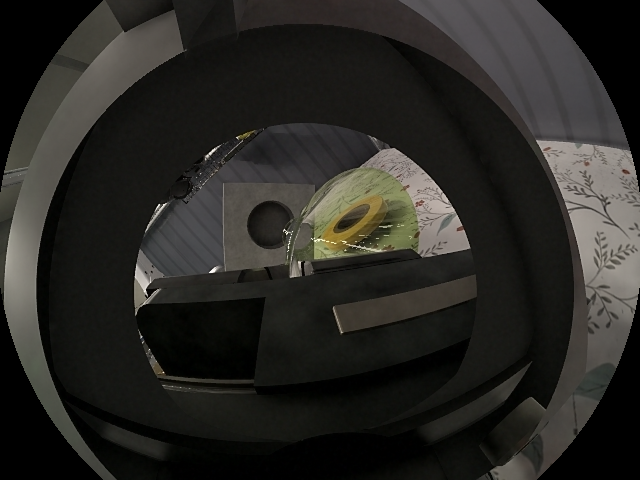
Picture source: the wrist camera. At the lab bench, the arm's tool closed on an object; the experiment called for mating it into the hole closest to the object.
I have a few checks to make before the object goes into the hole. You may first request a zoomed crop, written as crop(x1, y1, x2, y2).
crop(180, 140, 360, 320)
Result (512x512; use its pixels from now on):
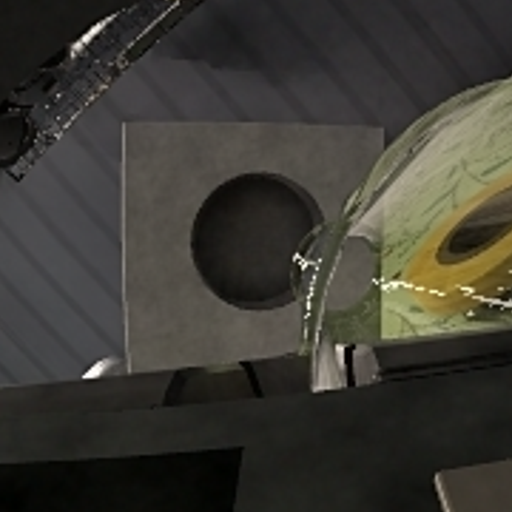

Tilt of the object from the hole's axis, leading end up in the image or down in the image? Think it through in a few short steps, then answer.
Leading end at (338, 270)
50 mm back along its center line: (442, 308)
If it were straight, that would be at (394, 293)
The difference has a component of 18.7 px down in the image
At about 4.57 px/mm, that's 18.7 / 4.57 = 4.1 mm
Its back end leans asin(4.1 / 50) = 5° that way, so its leading end points up in the image
So: up

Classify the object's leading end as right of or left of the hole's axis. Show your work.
Leading end at (338, 270), hole at (260, 241)
Gap along the axis ≈ 7.8 mm
Pushed straight in, it lands at (331, 268)
Its miss has a component of 71.1 px right
Scale that way ≈ 3.34 px/mm
Offset = 71.1 / 3.34 = 21.3 mm
So: right

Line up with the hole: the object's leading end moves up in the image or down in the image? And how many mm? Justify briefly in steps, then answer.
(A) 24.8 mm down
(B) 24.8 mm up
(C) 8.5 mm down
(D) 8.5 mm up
Leading end at (338, 270), hole at (260, 241)
Gap along the axis ≈ 7.8 mm
Pushed straight in, it lands at (331, 268)
Its miss has a component of 28.7 px down in the image
Scale that way ≈ 3.39 px/mm
Offset = 28.7 / 3.39 = 8.5 mm
So: D

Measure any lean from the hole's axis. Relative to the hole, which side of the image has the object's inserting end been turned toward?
Left

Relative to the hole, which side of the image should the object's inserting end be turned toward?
Right
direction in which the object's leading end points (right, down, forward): [-0.54, -0.18, 0.82]
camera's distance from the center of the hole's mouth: 18.5 cm
